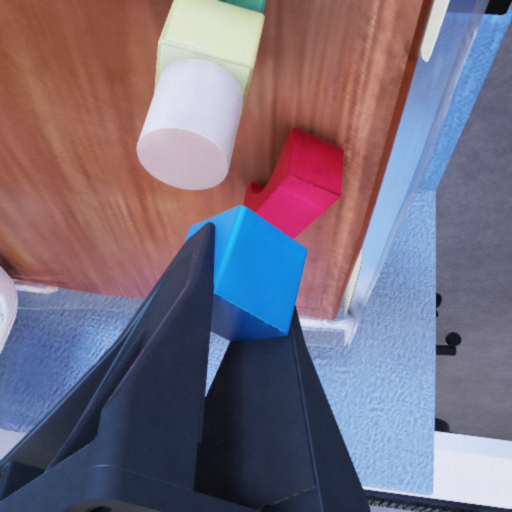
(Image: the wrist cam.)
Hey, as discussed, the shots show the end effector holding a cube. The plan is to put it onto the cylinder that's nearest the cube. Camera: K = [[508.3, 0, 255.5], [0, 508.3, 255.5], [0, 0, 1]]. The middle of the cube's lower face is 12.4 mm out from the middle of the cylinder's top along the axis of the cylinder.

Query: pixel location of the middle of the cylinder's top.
(182, 161)
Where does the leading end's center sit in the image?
(248, 238)
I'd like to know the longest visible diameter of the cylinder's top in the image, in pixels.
95
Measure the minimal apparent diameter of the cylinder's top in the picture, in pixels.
59
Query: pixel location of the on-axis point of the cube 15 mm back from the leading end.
(235, 278)
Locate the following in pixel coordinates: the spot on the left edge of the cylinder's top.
(135, 150)
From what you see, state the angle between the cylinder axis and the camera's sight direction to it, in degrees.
51.4
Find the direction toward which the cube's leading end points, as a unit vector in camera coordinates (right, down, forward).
[0.25, -0.86, 0.44]
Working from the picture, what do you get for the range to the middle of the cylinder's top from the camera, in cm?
16.0 cm
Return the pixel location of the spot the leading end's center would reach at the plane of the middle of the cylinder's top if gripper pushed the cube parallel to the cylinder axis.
(253, 207)
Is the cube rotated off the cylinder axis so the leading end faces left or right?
right
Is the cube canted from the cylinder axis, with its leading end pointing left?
no
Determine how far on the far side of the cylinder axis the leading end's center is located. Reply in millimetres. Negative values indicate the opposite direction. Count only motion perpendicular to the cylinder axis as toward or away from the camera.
15.1
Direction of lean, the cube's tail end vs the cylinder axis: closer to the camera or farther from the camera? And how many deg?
4.6° farther
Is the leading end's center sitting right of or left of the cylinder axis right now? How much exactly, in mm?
25.1 mm right
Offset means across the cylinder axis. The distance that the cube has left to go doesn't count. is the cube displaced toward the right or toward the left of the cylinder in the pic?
toward the right
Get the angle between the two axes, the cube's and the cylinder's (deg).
7.6
